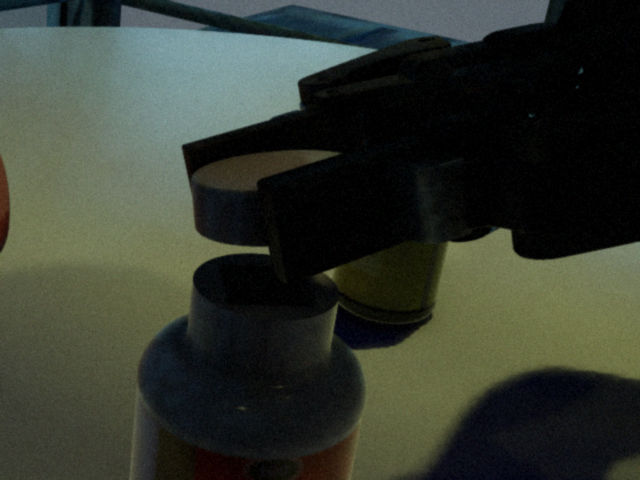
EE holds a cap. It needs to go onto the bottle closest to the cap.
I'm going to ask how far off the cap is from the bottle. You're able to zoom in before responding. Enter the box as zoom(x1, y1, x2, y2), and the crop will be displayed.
zoom(100, 70, 440, 410)
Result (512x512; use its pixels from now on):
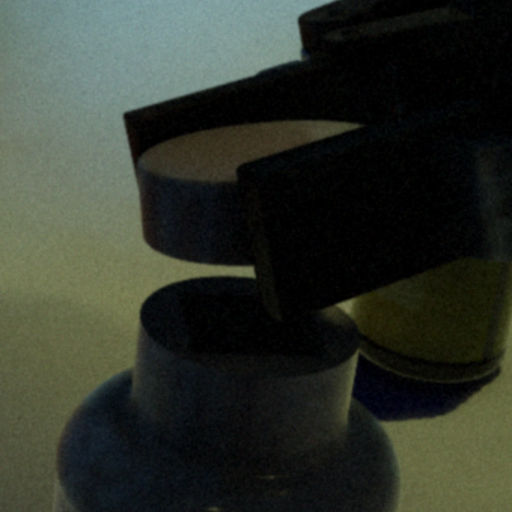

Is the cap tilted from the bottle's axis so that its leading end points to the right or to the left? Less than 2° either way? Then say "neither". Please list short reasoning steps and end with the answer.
Leading end at [274, 226]
10 mm back along its center line: [269, 162]
If it were straight, that would be at [283, 165]
The difference has a component of 13.8 px to the left
At about 6.67 px/mm, that's 13.8 / 6.67 = 2.1 mm
Its back end leans asin(2.1 / 10) = 12° that way, so its leading end points to the right
Final answer: Right

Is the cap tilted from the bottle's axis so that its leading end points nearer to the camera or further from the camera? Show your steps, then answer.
Leading end at [274, 226]
10 mm back along its center line: [269, 162]
If it were straight, that would be at [283, 165]
The difference has a component of 2.0 px further from the camera
At about 2.21 px/mm, that's 2.0 / 2.21 = 0.9 mm
Its back end leans asin(0.9 / 10) = 5° that way, so its leading end points nearer to the camera
Final answer: Nearer

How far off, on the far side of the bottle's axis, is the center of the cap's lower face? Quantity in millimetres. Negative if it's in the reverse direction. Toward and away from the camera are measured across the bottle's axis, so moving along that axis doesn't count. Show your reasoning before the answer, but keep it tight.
Leading end at [274, 226], bottle at [250, 323]
Gap along the axis ≈ 16.5 mm
Pushed straight on, it lands at [261, 323]
Its miss has a component of 1.3 px further from the camera
Scale that way ≈ 2.79 px/mm
Offset = 1.3 / 2.79 = 0.5 mm
Final answer: 0.5

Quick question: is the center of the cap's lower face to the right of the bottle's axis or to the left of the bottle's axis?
Right

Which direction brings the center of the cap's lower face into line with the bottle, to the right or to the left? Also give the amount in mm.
Left, 1.6 mm
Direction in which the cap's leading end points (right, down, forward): [0.06, 0.95, 0.30]
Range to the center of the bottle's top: 21.8 cm
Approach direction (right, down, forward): [-0.15, 0.91, 0.39]
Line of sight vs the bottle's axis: 64°
